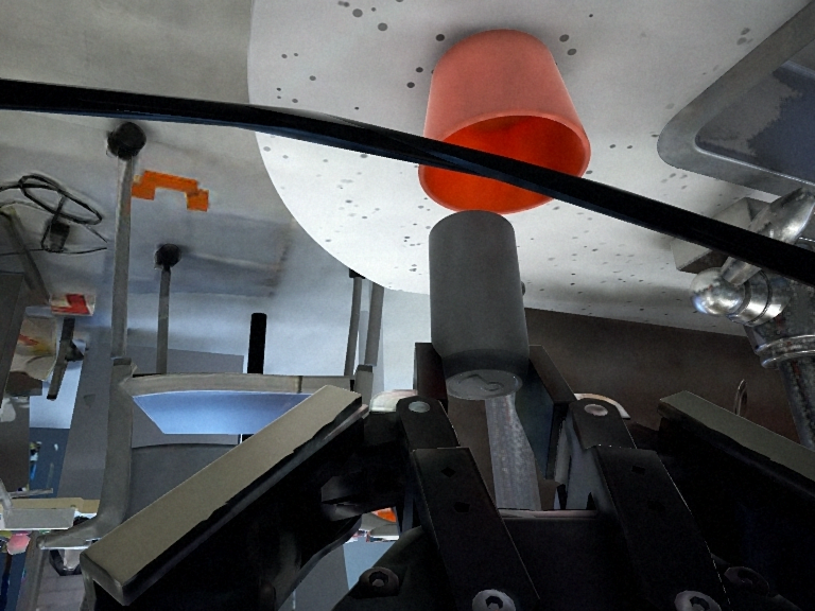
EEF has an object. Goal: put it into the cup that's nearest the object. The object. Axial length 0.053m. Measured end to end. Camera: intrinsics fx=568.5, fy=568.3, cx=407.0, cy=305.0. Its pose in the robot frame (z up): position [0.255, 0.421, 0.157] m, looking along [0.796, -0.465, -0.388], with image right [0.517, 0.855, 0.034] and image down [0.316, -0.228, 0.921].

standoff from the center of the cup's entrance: 22.4 mm
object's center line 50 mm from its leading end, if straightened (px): [484, 382]
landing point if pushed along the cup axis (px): [465, 176]
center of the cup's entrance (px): [503, 171]
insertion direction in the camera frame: [-0.03, -0.92, 0.39]
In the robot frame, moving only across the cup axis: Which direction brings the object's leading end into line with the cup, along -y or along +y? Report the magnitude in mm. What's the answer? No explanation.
+y, 11.8 mm
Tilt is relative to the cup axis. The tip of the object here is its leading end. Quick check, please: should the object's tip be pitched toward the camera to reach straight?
Yes
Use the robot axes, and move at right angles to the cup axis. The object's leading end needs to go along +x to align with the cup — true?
yes
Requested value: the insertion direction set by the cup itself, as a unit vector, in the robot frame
[0.00, 0.00, -1.00]
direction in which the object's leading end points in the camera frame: [0.00, -0.86, 0.51]
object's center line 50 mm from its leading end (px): [481, 374]
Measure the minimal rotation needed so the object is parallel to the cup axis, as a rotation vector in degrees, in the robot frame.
[3, 8, 0]
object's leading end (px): [470, 233]
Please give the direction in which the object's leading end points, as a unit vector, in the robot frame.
[0.13, -0.04, -0.99]
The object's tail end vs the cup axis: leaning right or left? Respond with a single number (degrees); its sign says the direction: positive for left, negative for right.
0
